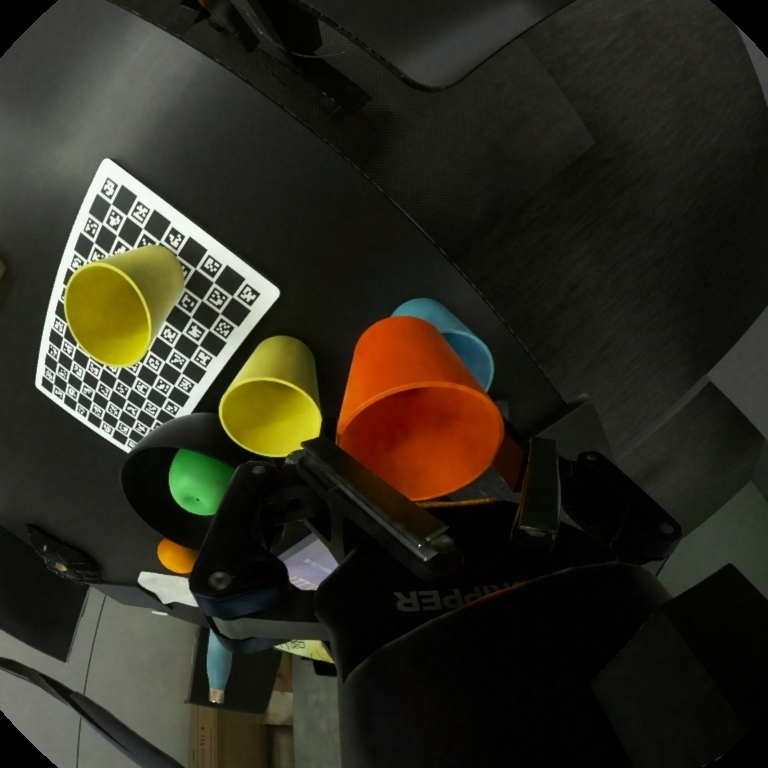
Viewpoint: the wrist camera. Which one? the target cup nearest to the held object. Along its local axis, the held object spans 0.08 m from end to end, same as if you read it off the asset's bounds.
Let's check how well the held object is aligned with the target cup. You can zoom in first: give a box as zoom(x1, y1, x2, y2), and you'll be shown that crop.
zoom(150, 210, 470, 530)
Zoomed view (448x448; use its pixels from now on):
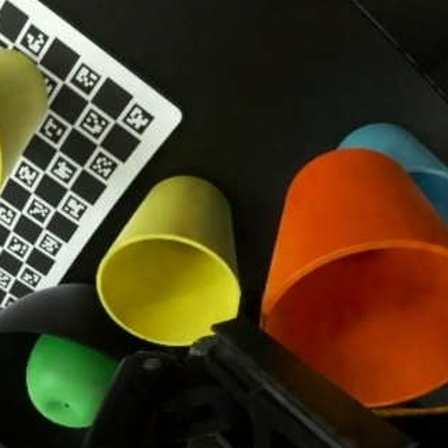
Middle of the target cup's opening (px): (407, 238)
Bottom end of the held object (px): (350, 204)
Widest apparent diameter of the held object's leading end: 128 px
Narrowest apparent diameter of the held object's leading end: 107 px
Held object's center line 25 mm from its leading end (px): (357, 237)
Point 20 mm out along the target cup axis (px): (417, 263)
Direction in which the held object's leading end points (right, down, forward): [-0.08, -0.60, 0.80]
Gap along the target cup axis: 5.2 mm
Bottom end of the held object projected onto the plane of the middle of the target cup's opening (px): (349, 198)
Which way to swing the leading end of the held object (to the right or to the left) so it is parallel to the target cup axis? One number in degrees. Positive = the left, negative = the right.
+1
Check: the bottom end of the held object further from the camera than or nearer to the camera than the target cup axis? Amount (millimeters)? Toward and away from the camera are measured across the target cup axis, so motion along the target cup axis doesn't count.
Nearer, 32.4 mm
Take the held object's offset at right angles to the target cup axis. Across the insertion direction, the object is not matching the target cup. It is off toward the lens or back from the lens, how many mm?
Toward the lens, 32.4 mm.
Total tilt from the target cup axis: 1 degree
